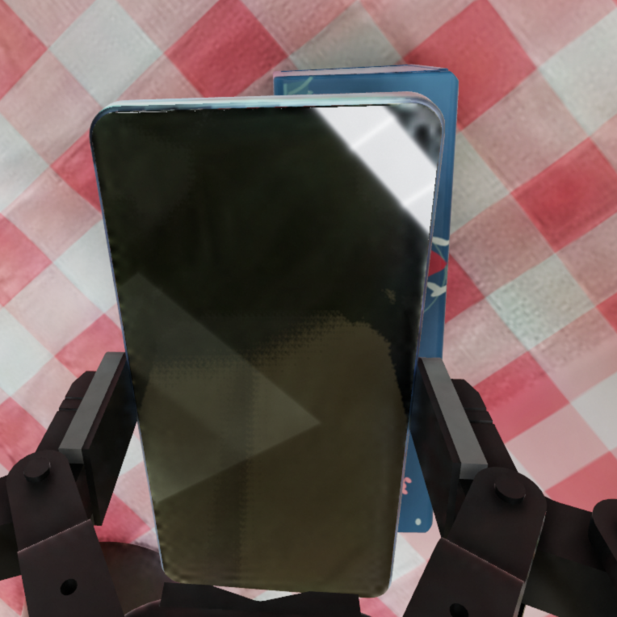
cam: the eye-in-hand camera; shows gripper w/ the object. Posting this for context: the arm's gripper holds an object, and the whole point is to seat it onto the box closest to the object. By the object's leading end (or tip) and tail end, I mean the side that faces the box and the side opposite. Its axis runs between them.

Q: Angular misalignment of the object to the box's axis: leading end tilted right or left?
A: right

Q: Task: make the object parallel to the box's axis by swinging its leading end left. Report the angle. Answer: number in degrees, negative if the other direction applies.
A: 2

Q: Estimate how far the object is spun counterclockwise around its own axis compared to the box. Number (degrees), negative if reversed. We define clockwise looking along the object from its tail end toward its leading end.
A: -1

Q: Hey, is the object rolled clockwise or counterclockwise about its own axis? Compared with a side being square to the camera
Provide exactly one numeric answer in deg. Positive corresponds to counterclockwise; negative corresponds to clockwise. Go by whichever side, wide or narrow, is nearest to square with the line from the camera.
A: 2

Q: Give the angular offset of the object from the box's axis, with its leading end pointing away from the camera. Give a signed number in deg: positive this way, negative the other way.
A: -8

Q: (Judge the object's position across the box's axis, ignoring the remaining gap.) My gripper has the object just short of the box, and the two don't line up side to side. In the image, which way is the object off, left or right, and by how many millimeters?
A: Left, 29.5 mm

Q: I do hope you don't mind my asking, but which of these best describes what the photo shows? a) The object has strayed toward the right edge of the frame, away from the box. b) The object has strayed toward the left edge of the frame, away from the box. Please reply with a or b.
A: b

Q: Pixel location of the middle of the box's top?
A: (363, 332)

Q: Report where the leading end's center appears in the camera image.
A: (269, 382)

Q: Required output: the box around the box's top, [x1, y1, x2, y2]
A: [277, 67, 460, 536]

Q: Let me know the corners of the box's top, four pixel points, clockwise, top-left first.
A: (277, 76), (460, 67), (432, 536), (290, 533)

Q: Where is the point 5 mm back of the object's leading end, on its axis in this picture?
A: (268, 395)

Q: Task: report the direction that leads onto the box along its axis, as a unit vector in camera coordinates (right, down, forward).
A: [0.08, -0.27, 0.96]

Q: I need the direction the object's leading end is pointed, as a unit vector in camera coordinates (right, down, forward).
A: [0.09, -0.40, 0.91]

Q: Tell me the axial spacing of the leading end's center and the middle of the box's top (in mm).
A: 25.4

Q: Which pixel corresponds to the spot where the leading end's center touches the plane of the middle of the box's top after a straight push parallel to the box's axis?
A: (269, 336)
